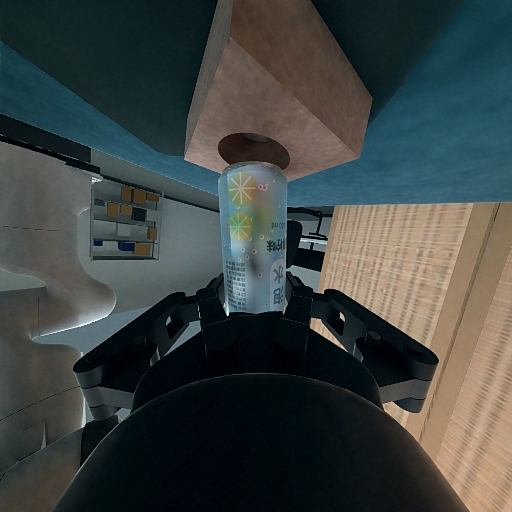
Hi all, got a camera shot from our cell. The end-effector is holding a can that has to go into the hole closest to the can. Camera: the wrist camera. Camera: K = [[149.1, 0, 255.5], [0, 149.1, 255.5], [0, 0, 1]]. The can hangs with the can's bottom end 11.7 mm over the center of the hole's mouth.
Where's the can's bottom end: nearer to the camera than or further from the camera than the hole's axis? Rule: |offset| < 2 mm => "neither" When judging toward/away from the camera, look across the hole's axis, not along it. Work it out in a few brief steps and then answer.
Leading end at (252, 173), hole at (254, 158)
Gap along the axis ≈ 11.7 mm
Pushed straight in, it lands at (254, 158)
Its miss has a component of 0.1 px nearer to the camera
Scale that way ≈ 0.65 px/mm
Offset = 0.1 / 0.65 = 0.2 mm
Final answer: neither
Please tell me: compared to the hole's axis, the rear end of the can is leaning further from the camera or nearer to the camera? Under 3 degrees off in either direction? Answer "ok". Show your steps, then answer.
If it were straight, the can would be seen about 68° from end-on
It's seen about 72° from end-on
Its rear end leans 72 - 68 = 4° further from the camera, so its leading end points nearer to the camera
Final answer: further
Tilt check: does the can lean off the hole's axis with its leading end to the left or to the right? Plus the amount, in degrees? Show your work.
Leading end at (252, 173)
50 mm back along its center line: (253, 236)
If it were straight, that would be at (243, 235)
The difference has a component of 9.7 px to the right
At about 1.17 px/mm, that's 9.7 / 1.17 = 8.3 mm
Its rear end leans asin(8.3 / 50) = 10° that way, so its leading end points to the left
Final answer: left, 10 degrees
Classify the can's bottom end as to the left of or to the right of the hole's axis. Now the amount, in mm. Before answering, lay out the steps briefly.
Leading end at (252, 173), hole at (254, 158)
Gap along the axis ≈ 11.7 mm
Pushed straight in, it lands at (254, 158)
Its miss has a component of 0.5 px to the right
Scale that way ≈ 1.26 px/mm
Offset = 0.5 / 1.26 = 0.4 mm
Final answer: right, 0.4 mm
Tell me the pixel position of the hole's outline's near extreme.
(257, 133)
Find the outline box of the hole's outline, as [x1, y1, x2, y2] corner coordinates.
[217, 132, 290, 174]
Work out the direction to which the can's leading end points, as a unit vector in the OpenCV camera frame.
[-0.01, -0.98, -0.19]
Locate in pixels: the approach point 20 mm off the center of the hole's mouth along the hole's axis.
(250, 184)
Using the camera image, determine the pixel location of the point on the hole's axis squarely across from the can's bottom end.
(251, 173)
